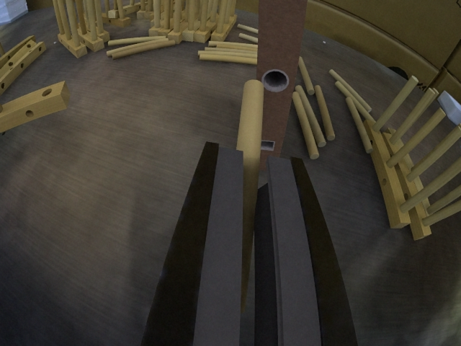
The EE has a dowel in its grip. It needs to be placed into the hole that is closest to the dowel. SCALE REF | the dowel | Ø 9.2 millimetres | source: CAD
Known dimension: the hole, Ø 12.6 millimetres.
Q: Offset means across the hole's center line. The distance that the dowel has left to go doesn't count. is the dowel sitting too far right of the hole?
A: no

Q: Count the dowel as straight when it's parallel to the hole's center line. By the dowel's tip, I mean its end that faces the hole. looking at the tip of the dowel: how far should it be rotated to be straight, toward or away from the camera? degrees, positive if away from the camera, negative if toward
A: +11°

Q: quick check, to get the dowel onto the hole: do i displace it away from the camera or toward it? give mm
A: away from the camera, 6.8 mm

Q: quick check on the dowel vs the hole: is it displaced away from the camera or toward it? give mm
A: toward the camera, 6.8 mm

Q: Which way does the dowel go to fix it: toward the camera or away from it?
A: Away from the camera, 6.8 mm.
